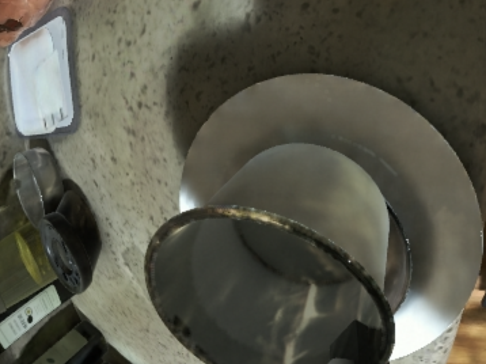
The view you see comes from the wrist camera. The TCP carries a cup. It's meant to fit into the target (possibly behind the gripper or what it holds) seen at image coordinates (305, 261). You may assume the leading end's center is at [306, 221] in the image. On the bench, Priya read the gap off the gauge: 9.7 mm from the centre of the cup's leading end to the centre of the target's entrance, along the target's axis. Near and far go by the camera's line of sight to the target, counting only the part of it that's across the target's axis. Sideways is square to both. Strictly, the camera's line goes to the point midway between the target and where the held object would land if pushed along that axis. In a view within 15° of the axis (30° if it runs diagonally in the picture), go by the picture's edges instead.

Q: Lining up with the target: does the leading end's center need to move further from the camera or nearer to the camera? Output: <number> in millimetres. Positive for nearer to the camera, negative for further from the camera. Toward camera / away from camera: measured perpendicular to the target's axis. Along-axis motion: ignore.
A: -31

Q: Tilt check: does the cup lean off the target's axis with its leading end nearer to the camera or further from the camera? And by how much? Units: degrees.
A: 0°

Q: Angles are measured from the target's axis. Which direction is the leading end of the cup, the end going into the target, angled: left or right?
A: left

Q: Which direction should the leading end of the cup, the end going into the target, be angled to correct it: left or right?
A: right
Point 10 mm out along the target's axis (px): [300, 270]
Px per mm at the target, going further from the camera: 1.2
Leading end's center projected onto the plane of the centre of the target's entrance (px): [312, 214]
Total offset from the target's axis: 34 mm
